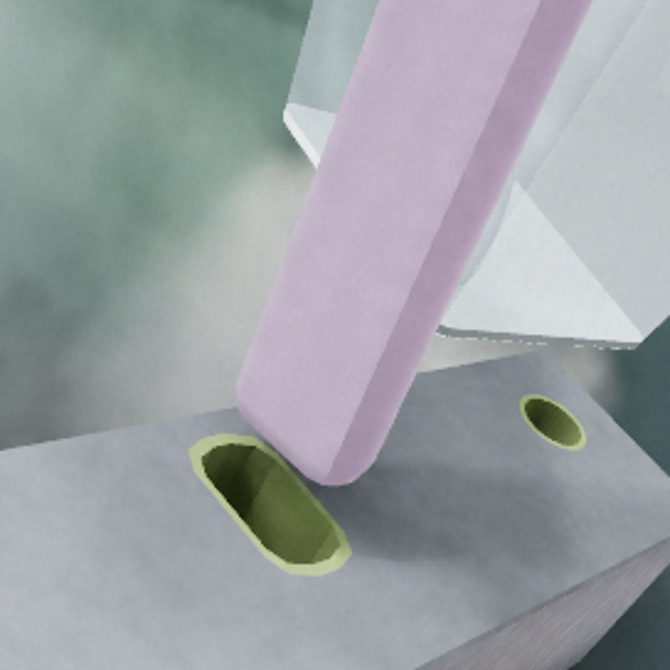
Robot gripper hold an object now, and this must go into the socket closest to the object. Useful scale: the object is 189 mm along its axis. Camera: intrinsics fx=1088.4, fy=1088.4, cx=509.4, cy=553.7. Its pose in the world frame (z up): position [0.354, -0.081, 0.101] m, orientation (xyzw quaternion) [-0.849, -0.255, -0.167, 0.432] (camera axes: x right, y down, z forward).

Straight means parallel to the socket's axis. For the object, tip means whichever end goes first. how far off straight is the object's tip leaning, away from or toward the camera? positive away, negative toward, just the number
-5°
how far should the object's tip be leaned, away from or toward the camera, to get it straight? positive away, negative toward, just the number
+5°
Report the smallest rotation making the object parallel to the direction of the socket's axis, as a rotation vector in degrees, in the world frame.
[4, 7, 0]
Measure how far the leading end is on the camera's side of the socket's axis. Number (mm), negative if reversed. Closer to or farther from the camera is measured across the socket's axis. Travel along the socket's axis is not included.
-3
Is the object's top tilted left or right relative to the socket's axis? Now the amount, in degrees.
left, 6°
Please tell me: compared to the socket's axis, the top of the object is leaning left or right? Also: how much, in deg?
left, 6°
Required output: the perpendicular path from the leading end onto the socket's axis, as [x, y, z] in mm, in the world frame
[1.0, -2.6, 0.0]
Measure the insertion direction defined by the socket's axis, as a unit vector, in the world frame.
[0.00, 0.00, -1.00]
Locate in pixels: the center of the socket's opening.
(271, 502)
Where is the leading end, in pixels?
(294, 449)
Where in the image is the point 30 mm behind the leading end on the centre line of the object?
(416, 154)
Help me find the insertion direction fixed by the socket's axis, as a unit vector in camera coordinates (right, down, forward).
[-0.50, 0.65, 0.57]
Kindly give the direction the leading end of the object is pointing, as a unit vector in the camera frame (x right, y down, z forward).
[-0.43, 0.74, 0.51]
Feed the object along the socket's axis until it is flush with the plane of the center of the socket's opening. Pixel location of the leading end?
(275, 484)
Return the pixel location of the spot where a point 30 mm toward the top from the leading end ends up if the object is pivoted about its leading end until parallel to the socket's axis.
(443, 183)
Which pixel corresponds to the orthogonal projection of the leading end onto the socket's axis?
(290, 467)
